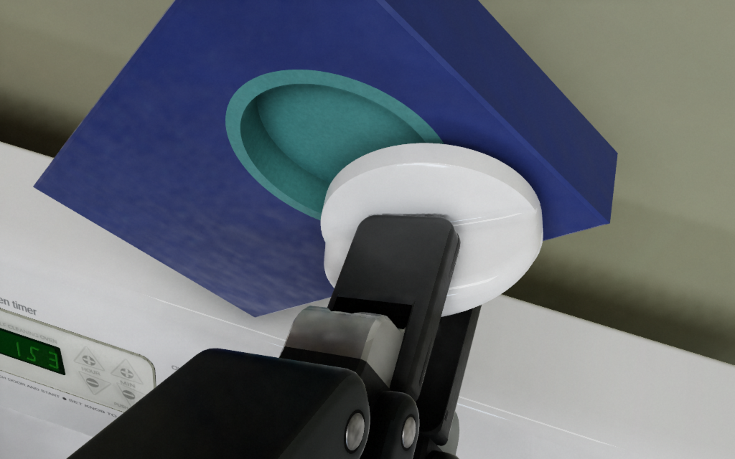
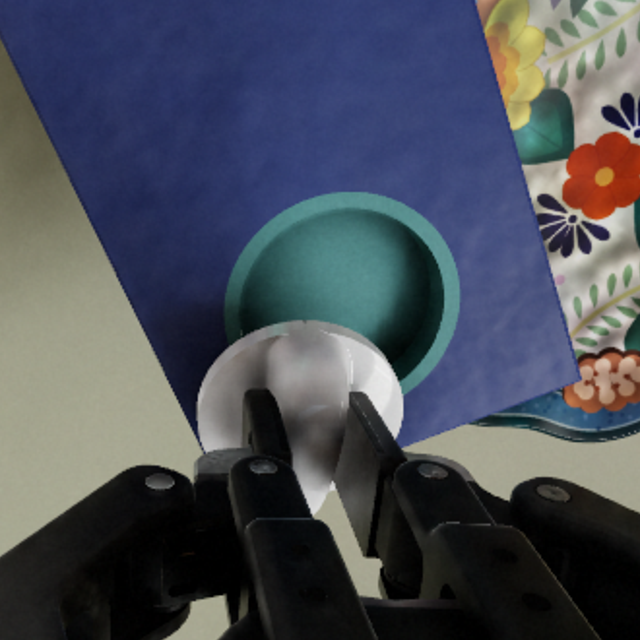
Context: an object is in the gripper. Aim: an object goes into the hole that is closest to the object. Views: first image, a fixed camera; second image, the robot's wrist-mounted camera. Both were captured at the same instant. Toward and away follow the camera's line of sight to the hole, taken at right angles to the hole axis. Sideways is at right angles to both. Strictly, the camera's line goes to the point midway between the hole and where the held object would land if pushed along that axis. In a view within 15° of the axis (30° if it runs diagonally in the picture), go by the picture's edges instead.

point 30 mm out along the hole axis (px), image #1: (296, 265)
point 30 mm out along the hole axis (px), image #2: (371, 350)
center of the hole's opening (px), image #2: (341, 310)
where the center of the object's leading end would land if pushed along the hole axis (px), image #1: (439, 190)
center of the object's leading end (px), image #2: (296, 407)
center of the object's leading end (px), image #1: (430, 220)
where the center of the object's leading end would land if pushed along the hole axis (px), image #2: (290, 393)
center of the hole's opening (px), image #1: (338, 163)
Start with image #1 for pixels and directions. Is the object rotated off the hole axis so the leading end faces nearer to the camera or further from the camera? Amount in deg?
6° further
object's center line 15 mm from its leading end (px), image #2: (306, 444)
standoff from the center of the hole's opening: 9 mm
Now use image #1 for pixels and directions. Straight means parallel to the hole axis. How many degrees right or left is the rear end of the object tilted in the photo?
8° right.
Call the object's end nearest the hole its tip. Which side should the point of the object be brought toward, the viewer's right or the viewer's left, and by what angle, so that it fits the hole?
The viewer's right, 8°
